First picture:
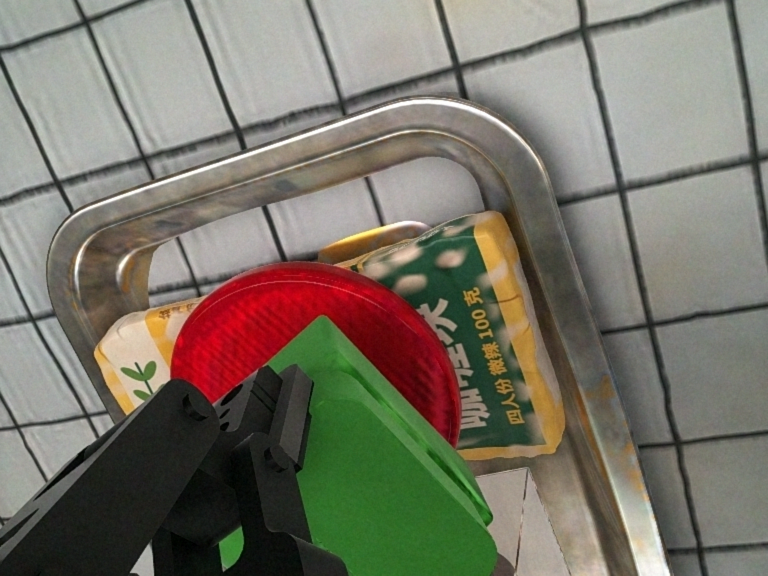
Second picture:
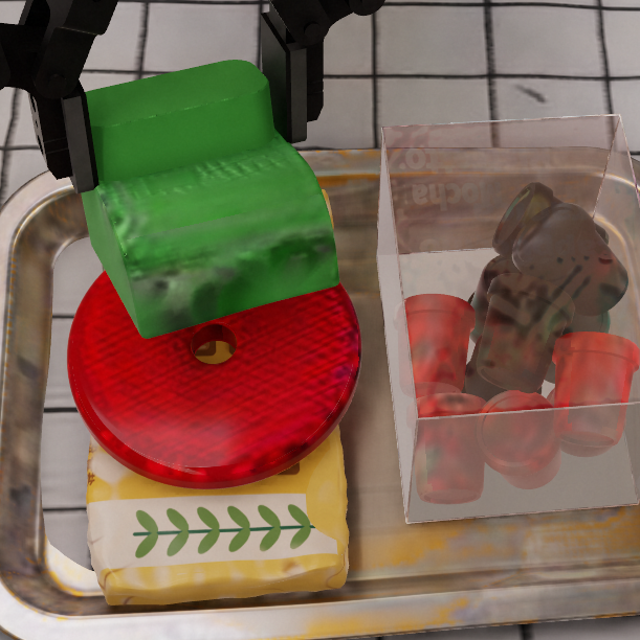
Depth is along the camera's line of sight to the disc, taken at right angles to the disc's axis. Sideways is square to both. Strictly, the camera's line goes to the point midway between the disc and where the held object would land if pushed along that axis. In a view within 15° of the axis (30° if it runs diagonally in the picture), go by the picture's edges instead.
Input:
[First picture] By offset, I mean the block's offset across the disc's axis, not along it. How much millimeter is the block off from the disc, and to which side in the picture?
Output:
10.6 mm to the right
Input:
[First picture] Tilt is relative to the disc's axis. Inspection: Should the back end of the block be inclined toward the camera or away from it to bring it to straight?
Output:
The back end should be inclined 22° away from the camera.
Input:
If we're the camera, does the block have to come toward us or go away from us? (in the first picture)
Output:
away from us
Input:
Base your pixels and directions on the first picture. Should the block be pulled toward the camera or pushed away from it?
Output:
pushed
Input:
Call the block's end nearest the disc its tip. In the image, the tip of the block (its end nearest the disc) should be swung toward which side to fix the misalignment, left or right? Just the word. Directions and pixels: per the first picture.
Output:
right
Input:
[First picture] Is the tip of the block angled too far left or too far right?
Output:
Too far left
